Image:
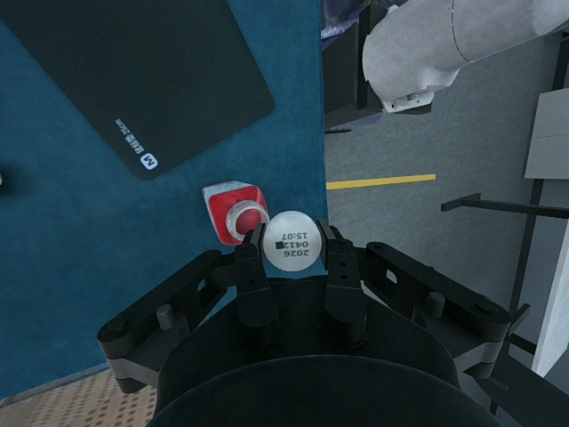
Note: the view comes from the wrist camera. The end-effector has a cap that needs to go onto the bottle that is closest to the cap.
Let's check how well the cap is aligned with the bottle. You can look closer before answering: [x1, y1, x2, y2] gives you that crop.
[210, 150, 370, 310]
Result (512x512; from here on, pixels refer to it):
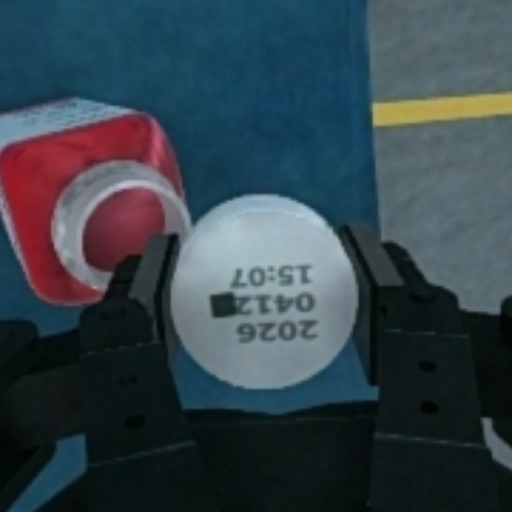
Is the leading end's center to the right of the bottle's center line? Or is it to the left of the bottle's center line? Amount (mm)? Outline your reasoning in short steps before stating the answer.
Leading end at (261, 279), bottle at (136, 239)
Gap along the axis ≈ 42.0 mm
Pushed straight on, it lands at (196, 237)
Its miss has a component of 61.0 px to the right
Scale that way ≈ 3.37 px/mm
Offset = 61.0 / 3.37 = 18.1 mm
Answer: 18.1 mm right
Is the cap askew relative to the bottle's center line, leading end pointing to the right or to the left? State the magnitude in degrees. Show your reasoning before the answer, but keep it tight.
Leading end at (261, 279)
10 mm back along its center line: (263, 292)
If it were straight, that would be at (281, 292)
The difference has a component of 17.1 px to the left
At about 4.1 px/mm, that's 17.1 / 4.1 = 4.2 mm
Its rear end leans asin(4.2 / 10) = 25° that way, so its leading end points to the right
Answer: 25° right
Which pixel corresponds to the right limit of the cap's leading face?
(347, 278)
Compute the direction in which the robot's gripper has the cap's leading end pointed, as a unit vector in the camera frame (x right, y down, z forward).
[0.00, -0.17, 0.99]
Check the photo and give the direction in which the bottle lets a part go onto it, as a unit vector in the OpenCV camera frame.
[-0.42, -0.18, 0.89]
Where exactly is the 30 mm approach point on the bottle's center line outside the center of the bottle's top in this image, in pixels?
(170, 269)
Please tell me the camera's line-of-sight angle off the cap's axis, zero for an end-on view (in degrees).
17
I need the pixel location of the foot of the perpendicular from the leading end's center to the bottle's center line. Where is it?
(188, 284)
